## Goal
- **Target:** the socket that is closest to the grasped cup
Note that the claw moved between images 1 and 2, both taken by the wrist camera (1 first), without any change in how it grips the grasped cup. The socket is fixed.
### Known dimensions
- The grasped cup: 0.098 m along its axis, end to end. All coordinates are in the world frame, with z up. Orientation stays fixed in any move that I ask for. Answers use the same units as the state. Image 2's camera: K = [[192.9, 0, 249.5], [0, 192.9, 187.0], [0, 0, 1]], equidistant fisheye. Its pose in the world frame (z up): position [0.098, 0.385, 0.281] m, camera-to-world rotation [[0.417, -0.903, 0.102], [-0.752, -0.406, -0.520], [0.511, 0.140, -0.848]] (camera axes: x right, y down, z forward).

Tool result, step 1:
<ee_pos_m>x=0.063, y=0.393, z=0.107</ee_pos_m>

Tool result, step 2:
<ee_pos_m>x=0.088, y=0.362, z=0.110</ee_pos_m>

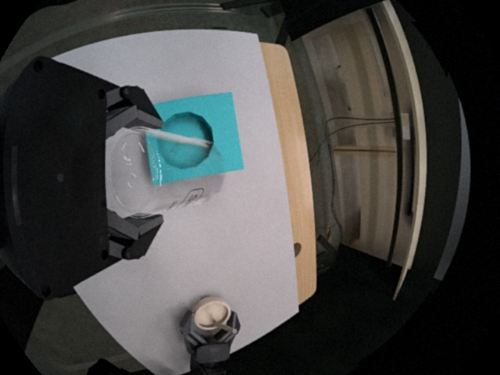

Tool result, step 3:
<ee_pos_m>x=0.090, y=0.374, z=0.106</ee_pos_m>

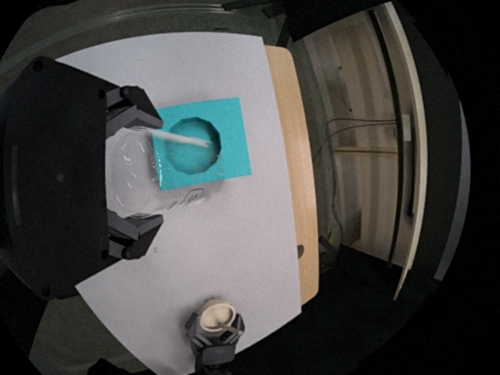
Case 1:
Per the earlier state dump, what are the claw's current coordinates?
x=0.090, y=0.374, z=0.106
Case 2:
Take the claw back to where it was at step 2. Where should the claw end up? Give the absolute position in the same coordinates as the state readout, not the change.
x=0.088, y=0.362, z=0.110
